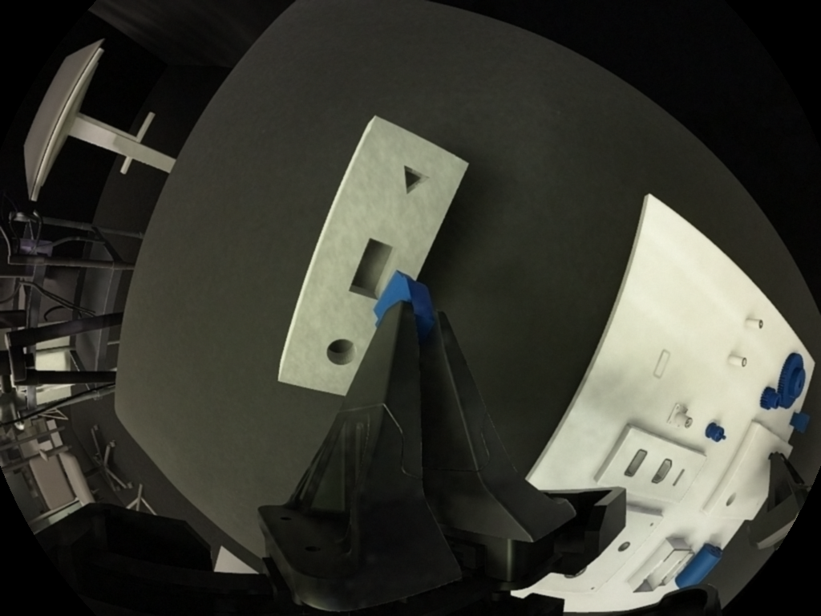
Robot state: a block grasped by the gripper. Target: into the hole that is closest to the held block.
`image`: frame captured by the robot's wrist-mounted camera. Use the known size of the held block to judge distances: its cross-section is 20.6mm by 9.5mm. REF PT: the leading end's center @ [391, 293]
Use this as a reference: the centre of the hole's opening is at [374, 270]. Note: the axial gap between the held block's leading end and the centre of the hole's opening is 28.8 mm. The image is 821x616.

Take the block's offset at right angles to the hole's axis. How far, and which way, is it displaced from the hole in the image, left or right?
1 mm right
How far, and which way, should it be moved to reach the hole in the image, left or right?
1 mm left
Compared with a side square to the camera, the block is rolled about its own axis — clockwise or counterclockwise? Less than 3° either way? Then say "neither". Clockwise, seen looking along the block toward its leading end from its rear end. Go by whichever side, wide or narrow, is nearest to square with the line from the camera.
Counterclockwise
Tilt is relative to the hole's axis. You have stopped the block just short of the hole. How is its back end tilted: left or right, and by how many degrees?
Right, 5°
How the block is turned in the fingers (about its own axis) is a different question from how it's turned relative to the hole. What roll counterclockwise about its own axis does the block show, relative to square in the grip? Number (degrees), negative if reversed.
-5
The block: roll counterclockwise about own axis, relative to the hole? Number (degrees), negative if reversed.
-6
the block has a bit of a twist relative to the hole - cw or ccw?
cw
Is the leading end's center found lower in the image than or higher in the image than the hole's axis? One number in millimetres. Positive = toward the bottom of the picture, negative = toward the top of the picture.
1
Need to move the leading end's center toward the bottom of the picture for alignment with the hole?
No
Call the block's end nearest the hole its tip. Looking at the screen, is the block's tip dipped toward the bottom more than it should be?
No
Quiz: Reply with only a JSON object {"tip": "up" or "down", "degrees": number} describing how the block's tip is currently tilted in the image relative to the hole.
{"tip": "up", "degrees": 7}
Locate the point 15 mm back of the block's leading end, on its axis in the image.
[405, 312]
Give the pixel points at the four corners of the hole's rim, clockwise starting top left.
[369, 237], [400, 249], [378, 300], [348, 291]
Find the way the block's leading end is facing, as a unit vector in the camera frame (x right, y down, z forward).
[-0.37, -0.49, 0.79]
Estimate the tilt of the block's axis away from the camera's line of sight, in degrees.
33°
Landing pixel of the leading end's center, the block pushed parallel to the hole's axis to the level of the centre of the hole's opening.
[377, 271]
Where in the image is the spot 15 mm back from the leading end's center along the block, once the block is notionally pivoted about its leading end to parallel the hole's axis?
[401, 308]
